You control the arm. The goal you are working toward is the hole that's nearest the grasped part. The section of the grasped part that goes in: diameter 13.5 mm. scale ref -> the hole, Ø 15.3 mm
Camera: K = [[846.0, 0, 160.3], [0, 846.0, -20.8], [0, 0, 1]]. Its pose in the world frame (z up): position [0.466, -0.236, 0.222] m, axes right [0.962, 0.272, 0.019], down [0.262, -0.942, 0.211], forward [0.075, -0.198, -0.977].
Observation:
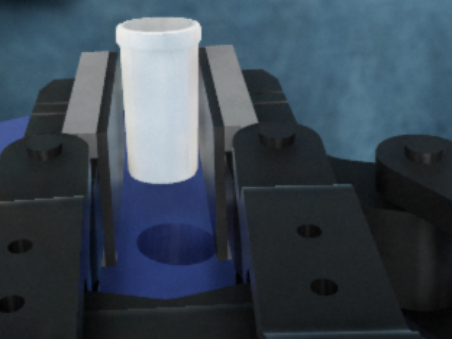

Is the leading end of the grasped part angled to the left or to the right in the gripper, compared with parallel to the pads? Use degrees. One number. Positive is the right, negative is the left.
-1

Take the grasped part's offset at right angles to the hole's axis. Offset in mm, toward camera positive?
1.2 mm

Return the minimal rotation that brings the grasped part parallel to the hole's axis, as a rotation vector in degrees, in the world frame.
[4, 1, -4]

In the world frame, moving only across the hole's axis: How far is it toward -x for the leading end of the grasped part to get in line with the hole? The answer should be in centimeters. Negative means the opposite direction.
-0.32

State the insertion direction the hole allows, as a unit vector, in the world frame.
[0.23, -0.97, 0.00]

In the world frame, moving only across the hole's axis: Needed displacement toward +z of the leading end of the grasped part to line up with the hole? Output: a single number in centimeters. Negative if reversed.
-0.10
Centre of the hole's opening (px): (177, 243)
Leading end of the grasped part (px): (163, 172)
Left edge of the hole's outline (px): (136, 241)
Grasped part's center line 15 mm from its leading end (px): (160, 92)
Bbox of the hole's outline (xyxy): [136, 223, 217, 265]
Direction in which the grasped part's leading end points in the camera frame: [0.03, 0.99, 0.15]
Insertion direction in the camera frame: [-0.04, 0.98, 0.21]
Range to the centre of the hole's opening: 16.7 cm
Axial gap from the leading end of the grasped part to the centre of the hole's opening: 1.48 cm
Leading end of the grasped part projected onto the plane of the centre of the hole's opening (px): (159, 245)
